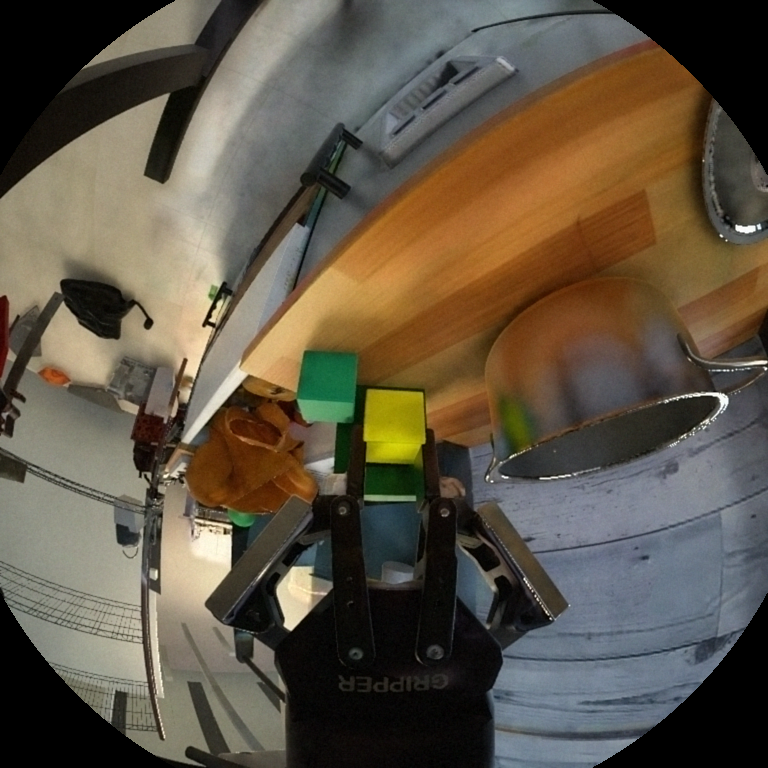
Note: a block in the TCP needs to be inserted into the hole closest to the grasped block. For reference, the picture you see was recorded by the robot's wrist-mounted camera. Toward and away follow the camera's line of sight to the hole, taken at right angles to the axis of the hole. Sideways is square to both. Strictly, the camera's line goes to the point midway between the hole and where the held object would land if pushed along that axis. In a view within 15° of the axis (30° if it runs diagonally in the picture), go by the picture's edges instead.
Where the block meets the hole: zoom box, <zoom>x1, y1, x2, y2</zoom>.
<zoom>330, 390, 440, 500</zoom>
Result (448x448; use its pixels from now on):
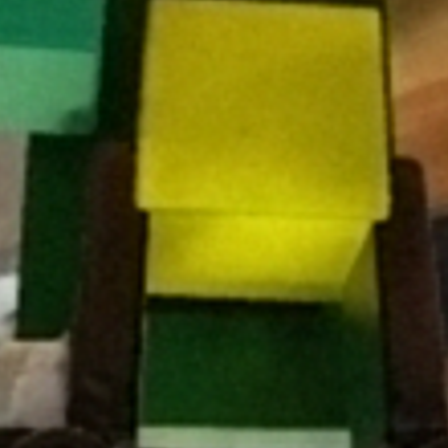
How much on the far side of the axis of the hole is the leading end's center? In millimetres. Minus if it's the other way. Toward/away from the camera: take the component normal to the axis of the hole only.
-1
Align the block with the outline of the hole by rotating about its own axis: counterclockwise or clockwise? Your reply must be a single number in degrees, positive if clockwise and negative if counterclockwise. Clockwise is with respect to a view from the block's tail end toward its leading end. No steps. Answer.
-2
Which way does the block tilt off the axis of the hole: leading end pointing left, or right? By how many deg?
right, 5°
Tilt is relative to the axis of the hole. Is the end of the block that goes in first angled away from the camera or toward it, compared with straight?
toward
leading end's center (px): [243, 201]
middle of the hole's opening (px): [239, 212]
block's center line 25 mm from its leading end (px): [261, 117]
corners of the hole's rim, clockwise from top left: [136, 109], [339, 119], [345, 317], [129, 310]
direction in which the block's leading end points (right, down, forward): [-0.07, 0.57, 0.82]
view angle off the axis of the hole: 19°
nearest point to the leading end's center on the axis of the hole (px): [245, 197]
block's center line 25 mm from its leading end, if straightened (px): [271, 137]
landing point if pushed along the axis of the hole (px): [236, 215]
